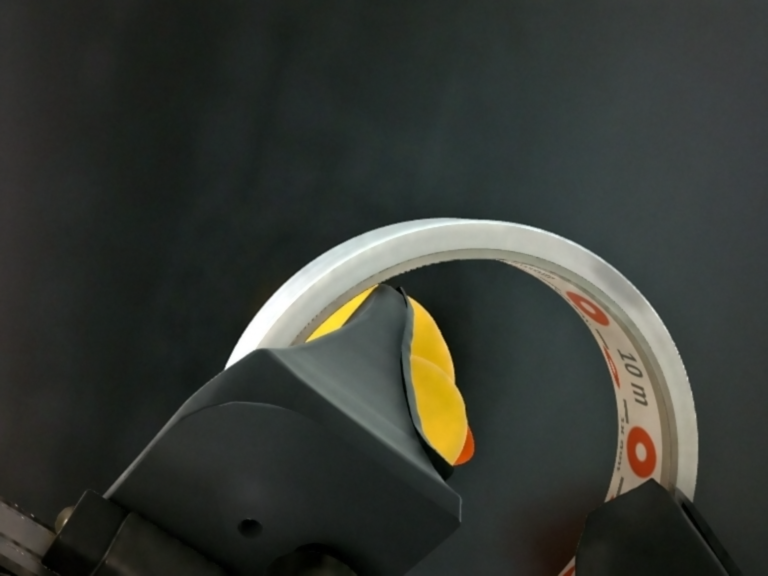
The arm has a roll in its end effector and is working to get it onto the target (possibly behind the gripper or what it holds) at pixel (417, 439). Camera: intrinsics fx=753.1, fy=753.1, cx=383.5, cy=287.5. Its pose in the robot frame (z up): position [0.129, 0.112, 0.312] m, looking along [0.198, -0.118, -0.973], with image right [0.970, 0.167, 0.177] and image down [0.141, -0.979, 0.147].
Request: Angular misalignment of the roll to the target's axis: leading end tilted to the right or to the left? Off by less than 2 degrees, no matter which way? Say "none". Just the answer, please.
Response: Left

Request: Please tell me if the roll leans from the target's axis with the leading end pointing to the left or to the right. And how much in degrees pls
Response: Left, 3 degrees

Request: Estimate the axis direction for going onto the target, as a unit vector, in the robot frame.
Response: [0.00, 0.00, -1.00]

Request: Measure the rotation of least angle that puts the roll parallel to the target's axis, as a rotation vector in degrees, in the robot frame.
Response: [3, -3, 0]

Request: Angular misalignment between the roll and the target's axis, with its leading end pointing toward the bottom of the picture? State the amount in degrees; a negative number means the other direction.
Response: +2

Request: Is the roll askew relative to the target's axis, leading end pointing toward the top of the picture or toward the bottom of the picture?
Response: Down

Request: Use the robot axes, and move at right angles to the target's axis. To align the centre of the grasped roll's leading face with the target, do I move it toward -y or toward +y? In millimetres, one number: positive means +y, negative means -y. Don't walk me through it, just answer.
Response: -0.6

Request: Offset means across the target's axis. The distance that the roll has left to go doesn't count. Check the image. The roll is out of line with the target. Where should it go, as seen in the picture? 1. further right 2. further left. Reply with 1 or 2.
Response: 2

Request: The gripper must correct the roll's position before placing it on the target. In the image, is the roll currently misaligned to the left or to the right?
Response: To the right
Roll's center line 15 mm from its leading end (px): (467, 476)
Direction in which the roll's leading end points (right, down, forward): [-0.23, -0.11, 0.97]
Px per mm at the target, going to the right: 4.8
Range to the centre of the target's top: 15.5 cm
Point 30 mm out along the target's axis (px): (457, 502)
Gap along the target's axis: 6.2 mm
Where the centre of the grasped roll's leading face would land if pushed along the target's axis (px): (433, 438)
